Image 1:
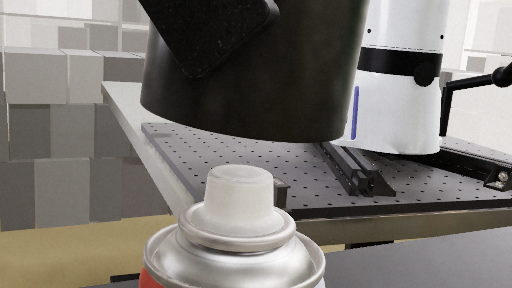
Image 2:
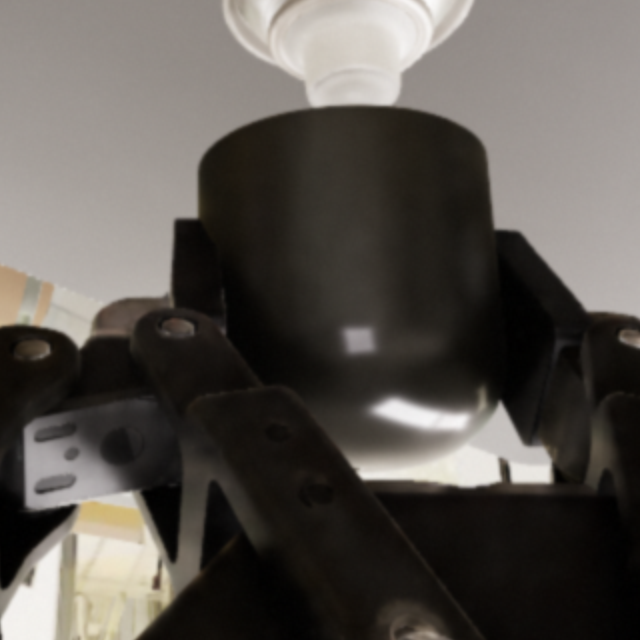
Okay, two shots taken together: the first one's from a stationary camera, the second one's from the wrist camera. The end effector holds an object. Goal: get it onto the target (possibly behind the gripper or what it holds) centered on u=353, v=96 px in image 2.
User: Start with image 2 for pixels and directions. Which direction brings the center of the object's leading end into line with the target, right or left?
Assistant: Right

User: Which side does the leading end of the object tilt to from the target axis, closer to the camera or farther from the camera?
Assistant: Closer

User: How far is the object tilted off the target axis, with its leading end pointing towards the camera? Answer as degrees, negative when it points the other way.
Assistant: 5
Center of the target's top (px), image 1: (241, 172)
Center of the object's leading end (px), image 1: (242, 114)
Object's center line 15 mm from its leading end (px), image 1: (252, 56)
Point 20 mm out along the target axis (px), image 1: (246, 98)
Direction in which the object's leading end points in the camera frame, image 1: [-0.16, 0.96, 0.24]
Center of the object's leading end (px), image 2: (339, 171)
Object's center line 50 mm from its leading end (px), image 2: (352, 449)
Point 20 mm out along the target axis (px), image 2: (359, 189)
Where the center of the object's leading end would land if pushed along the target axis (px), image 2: (335, 97)
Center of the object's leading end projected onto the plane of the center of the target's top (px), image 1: (238, 175)

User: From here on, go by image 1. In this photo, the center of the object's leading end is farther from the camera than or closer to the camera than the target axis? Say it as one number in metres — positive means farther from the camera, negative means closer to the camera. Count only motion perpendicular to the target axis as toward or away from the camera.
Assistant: -0.0034

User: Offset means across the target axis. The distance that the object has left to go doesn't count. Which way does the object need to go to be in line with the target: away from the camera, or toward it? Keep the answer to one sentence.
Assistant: It needs to go away from the camera.
